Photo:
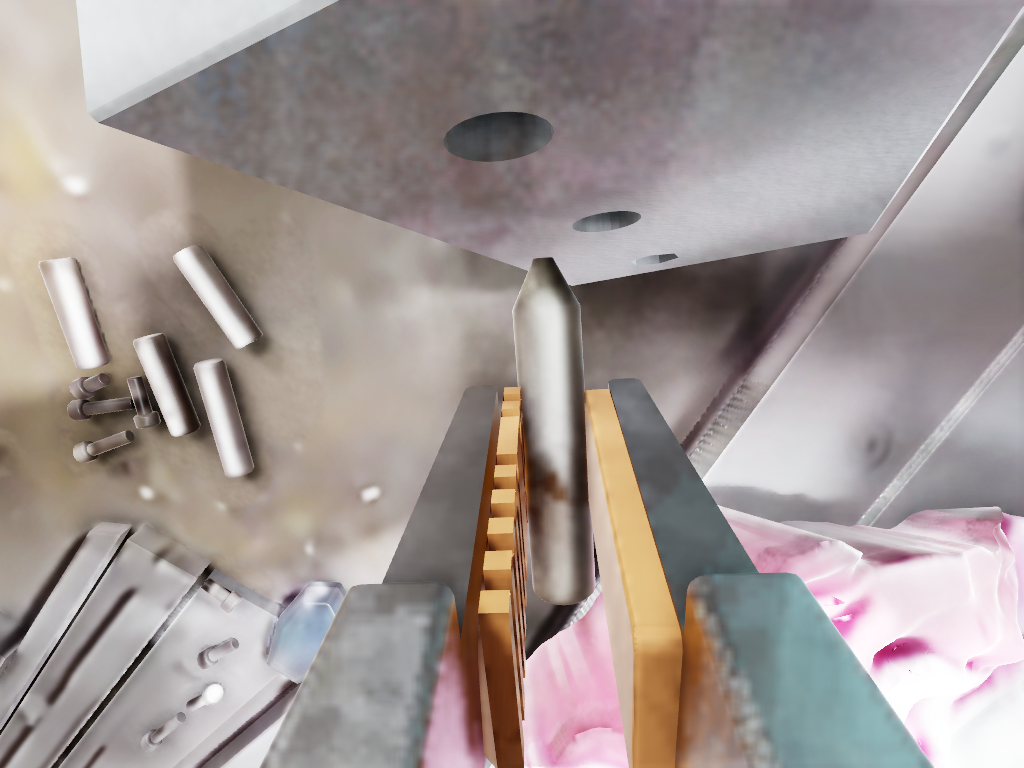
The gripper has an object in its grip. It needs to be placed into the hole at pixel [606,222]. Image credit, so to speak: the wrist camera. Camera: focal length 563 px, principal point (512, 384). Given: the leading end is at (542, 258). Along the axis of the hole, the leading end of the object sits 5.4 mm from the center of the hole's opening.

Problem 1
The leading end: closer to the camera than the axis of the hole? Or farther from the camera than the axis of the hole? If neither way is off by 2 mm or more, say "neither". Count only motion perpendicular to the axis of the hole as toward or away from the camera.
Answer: Closer
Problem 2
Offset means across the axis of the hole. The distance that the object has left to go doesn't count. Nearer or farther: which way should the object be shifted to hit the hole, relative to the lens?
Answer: Farther
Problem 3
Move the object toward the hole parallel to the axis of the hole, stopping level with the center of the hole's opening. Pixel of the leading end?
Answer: (538, 214)
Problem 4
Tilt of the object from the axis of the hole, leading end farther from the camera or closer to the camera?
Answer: Closer
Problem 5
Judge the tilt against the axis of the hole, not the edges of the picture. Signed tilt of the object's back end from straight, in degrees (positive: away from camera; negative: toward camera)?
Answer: +9°
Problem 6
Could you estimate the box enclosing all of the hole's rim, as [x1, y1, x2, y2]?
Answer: [571, 211, 641, 232]
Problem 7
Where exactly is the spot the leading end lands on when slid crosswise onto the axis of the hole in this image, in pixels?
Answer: (610, 262)
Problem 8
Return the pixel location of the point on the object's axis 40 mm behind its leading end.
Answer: (562, 564)
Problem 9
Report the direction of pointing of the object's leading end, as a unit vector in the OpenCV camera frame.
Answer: [-0.07, -0.98, -0.16]
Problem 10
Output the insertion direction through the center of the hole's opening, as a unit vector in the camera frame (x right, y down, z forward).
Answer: [-0.10, -0.99, 0.00]
